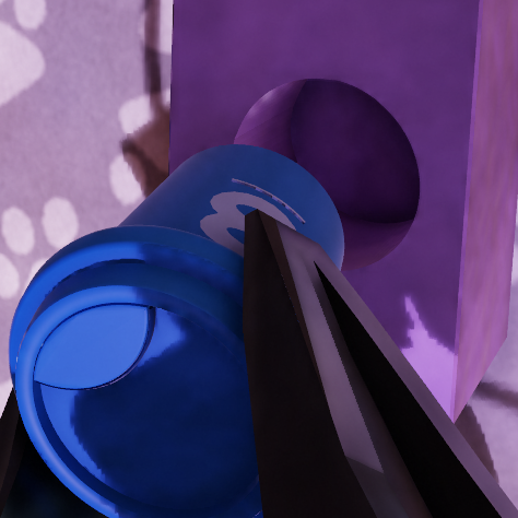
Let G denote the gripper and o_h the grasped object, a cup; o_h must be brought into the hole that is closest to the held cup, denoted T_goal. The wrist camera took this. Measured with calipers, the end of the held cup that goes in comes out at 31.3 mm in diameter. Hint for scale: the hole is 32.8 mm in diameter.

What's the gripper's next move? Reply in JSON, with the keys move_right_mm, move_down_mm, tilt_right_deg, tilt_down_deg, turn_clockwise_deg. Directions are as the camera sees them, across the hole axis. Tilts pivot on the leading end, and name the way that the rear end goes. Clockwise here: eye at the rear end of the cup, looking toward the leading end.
{"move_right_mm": -1.6, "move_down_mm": 1.2, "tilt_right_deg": -9, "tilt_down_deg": -9, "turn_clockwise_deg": 0}
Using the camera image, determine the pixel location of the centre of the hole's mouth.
x=321, y=174
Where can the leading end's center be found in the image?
x=251, y=227
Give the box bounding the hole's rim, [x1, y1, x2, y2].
[232, 78, 419, 270]
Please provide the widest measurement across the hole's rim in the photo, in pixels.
201
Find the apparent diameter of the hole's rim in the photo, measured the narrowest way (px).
176
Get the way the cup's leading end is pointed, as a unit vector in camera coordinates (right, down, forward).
[0.36, -0.30, 0.88]
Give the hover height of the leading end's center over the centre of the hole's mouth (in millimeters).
33
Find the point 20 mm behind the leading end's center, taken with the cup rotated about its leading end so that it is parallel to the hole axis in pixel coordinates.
x=188, y=274
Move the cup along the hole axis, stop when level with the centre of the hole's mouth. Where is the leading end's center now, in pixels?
x=331, y=169
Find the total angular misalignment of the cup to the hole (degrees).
12
